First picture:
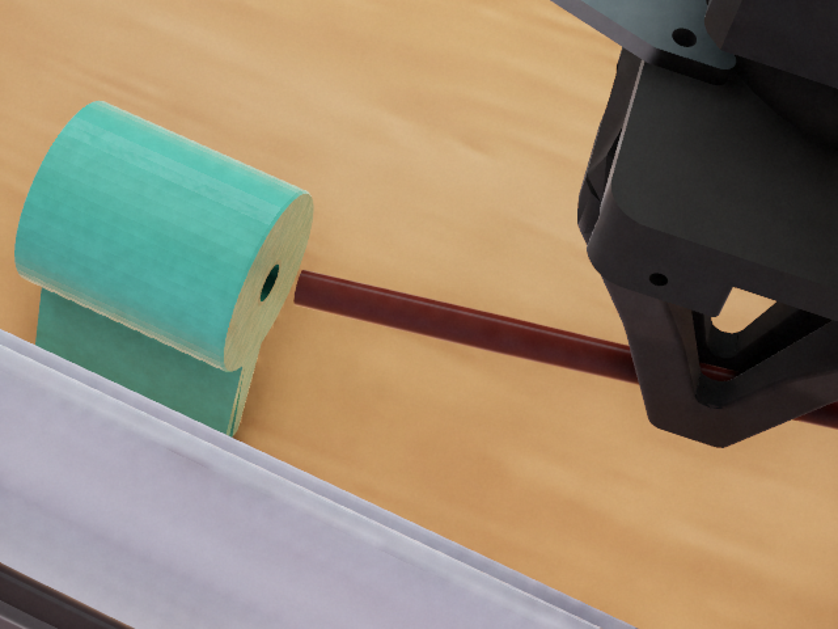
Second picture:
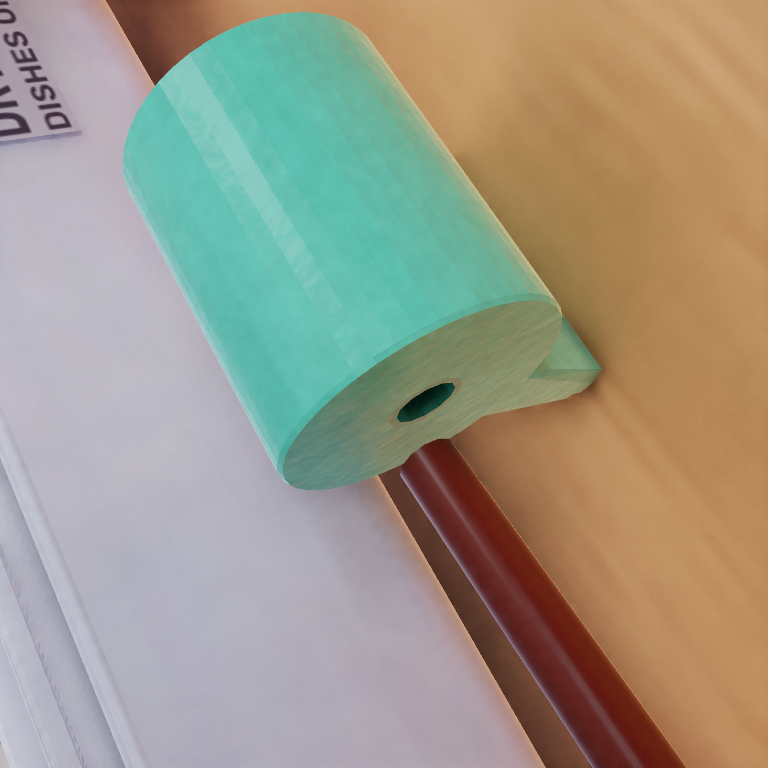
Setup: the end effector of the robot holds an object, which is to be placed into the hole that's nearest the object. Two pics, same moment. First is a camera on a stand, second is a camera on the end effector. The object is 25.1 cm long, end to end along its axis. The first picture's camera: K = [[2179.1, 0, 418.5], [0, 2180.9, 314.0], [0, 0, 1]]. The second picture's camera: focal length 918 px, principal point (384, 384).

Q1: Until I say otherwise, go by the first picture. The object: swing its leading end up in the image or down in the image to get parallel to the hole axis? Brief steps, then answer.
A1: Leading end at (298, 287)
50 mm back along its center line: (574, 351)
If it were straight, that would be at (555, 403)
The difference has a component of 54.8 px up in the image
At about 5.76 px/mm, that's 54.8 / 5.76 = 9.5 mm
Its tail end leans asin(9.5 / 50) = 11° that way, so its leading end points down in the image
Answer: up
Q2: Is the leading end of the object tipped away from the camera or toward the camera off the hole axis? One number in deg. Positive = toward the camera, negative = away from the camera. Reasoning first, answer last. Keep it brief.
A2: If it were straight, the object would be seen about 77° from end-on
It's seen about 80° from end-on
Its tail end leans 80 - 77 = 3° away from the camera, so its leading end points toward the camera
Answer: 3
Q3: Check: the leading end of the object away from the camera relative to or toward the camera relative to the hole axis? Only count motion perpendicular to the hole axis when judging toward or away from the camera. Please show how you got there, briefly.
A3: The first picture: leading end at (298, 287), hole at (269, 282)
The second picture: leading end at (426, 459), hole at (425, 402)
Let g be the gap along the axis, d the offset away from the first picture's camera, and s the offset downward in the first picture
s ≈ -1.4 mm
In the first picture it looks 5.0 mm out along the axis: 0.97 g + 0.23 d = 5.0
In the second picture it looks -3.0 mm across the axis (right is positive): 0.99 d - 0.14 s = -3.0
Solving: g = 5.9 mm, d = -3.2 mm
Answer: toward
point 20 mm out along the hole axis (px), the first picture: (369, 328)
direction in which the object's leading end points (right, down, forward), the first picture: [-0.97, -0.22, 0.12]
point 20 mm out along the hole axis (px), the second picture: (524, 561)
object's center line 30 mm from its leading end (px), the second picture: (601, 711)
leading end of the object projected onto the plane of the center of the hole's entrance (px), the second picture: (399, 413)
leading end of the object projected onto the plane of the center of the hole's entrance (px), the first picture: (268, 274)
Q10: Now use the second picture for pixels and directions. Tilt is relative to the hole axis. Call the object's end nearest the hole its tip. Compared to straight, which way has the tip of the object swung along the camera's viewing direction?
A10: Away from the camera
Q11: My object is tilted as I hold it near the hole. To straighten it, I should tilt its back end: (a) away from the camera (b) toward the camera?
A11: a
